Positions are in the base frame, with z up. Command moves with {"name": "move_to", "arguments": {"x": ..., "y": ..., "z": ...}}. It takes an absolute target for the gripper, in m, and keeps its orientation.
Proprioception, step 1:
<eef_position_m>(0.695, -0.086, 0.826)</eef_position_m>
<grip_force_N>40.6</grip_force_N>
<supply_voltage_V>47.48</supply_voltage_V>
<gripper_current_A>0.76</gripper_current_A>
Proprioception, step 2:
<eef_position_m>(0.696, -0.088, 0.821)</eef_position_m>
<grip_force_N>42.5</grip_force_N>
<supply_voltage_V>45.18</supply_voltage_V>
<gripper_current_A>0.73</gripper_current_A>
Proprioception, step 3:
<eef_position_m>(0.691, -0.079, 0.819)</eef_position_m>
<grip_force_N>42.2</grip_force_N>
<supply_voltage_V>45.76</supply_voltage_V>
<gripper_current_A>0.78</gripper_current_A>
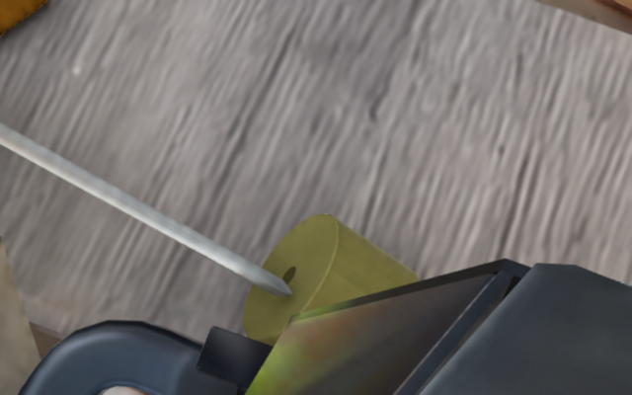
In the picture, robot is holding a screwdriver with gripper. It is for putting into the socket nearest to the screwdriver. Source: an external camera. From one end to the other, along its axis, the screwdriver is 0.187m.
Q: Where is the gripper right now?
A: (0.691, -0.079, 0.819)

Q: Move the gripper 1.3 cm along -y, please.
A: {"name": "move_to", "arguments": {"x": 0.691, "y": -0.092, "z": 0.819}}
